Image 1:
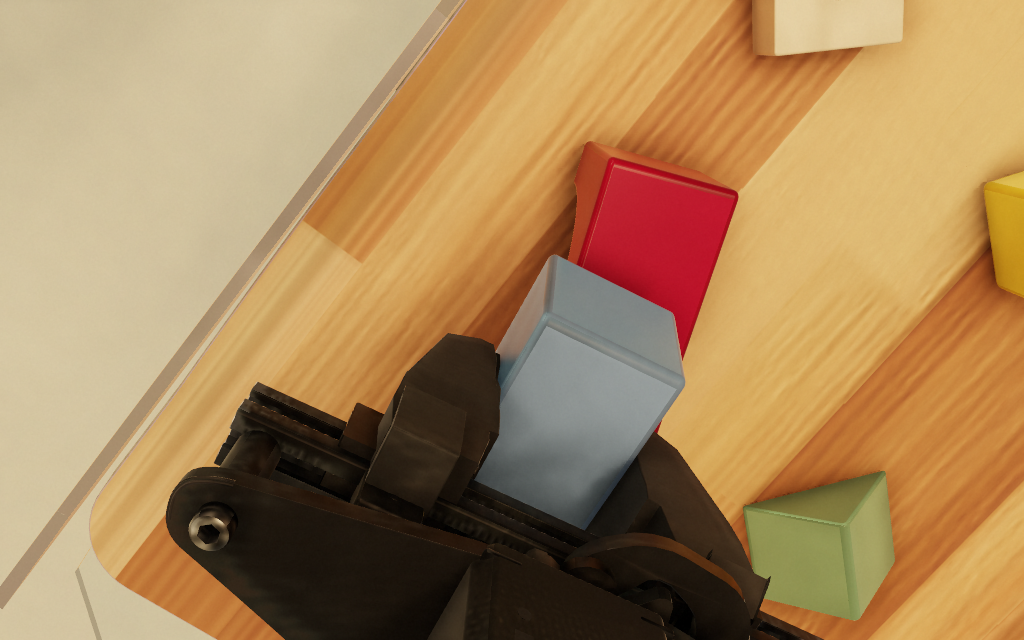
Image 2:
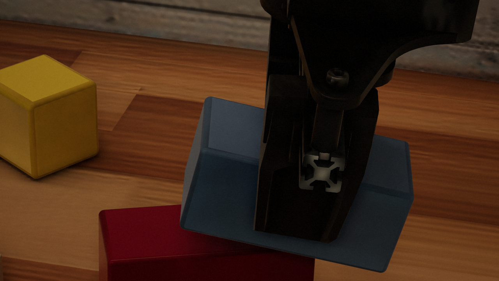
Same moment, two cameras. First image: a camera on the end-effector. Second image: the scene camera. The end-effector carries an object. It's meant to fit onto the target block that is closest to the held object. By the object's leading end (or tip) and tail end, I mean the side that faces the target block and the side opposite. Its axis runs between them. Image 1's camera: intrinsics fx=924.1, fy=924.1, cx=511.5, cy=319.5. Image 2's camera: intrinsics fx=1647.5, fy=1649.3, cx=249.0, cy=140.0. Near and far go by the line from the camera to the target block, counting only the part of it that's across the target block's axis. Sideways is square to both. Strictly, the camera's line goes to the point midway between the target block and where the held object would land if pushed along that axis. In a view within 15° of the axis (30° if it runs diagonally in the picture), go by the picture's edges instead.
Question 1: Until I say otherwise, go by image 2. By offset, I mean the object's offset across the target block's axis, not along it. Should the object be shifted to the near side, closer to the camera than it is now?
No
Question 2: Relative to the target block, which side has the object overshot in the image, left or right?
Right
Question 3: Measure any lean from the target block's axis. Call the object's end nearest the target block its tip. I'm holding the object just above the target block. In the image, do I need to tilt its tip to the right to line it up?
Yes
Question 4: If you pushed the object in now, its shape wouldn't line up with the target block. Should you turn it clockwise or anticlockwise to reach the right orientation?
Turn it anticlockwise.
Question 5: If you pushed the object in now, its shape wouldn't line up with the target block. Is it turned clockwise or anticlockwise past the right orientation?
It's turned clockwise past it.
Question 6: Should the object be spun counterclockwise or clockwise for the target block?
Counterclockwise
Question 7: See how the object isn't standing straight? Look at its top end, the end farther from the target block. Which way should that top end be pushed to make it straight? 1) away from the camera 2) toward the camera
1
